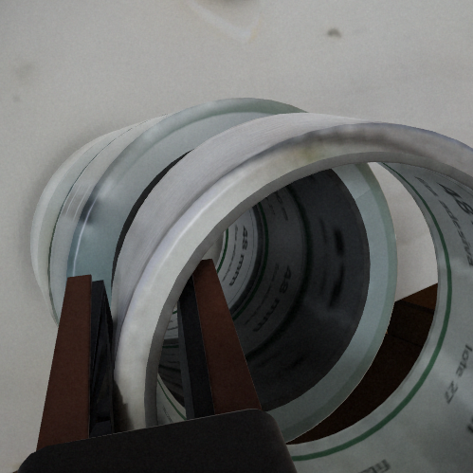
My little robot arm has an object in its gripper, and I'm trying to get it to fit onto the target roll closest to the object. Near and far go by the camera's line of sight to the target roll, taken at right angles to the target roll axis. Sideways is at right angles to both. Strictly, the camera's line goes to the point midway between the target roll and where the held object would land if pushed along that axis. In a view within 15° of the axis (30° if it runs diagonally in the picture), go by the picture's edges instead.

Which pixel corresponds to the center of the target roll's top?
[252, 272]

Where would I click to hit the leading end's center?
[299, 293]

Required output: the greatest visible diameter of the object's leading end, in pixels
371

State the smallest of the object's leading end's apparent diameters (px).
338

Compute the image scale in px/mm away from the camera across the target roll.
3.1

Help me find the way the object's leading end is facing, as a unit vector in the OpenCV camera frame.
[-0.28, -0.04, 0.96]

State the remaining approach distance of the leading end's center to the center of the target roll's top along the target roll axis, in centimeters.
3.61 cm

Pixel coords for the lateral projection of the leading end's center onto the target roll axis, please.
[304, 291]

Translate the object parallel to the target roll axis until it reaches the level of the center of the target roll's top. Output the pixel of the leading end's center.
[247, 273]

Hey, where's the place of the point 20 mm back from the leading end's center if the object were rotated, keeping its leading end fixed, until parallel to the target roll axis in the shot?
[337, 307]

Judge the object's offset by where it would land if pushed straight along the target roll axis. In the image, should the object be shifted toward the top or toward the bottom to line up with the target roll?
Toward the top

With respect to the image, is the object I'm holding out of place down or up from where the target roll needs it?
down

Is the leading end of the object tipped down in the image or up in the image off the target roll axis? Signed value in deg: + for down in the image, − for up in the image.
-10

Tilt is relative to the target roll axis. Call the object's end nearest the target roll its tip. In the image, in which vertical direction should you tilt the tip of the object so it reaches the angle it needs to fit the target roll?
Down

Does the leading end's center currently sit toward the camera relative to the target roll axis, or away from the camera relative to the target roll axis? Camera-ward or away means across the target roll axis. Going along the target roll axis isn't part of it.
toward

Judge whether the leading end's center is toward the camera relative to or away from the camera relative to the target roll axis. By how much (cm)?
0.13 cm toward

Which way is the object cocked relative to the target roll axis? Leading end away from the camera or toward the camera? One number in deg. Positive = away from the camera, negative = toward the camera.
6

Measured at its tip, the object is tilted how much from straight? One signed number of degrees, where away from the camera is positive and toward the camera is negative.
+6°

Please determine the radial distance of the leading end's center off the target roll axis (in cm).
0.16
